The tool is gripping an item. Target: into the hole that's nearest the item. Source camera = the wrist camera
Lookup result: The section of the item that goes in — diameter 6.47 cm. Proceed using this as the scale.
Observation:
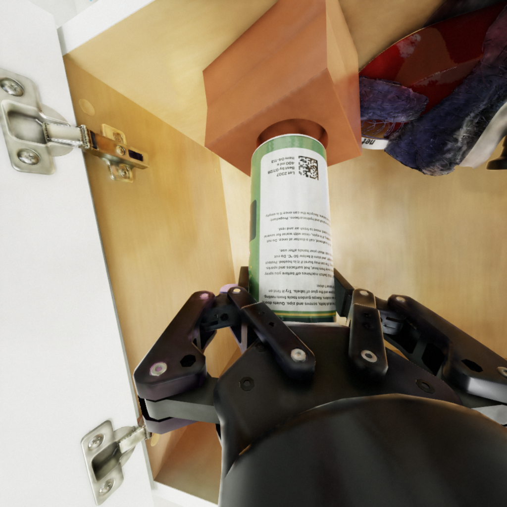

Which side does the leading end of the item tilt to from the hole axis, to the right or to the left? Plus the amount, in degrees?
Left, 1°
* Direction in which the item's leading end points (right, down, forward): [0.02, -0.98, 0.20]
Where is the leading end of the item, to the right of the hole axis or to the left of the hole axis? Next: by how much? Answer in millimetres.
Left, 2.8 mm
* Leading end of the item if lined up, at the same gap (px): (290, 167)
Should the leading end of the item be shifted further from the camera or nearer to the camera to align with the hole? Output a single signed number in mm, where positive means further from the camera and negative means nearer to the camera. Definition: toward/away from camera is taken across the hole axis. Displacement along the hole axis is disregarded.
11.0
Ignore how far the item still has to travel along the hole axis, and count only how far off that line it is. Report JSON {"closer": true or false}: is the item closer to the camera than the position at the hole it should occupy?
{"closer": true}
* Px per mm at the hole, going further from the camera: 0.7
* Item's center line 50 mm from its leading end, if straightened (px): (286, 215)
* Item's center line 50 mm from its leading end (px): (288, 213)
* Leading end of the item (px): (287, 160)
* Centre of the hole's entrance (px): (290, 147)
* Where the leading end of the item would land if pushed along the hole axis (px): (287, 139)
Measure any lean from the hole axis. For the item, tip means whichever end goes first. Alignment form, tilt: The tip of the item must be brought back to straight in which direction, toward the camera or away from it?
The tip must be brought back 3° toward the camera.
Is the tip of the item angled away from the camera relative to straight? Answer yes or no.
yes
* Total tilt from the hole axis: 3°
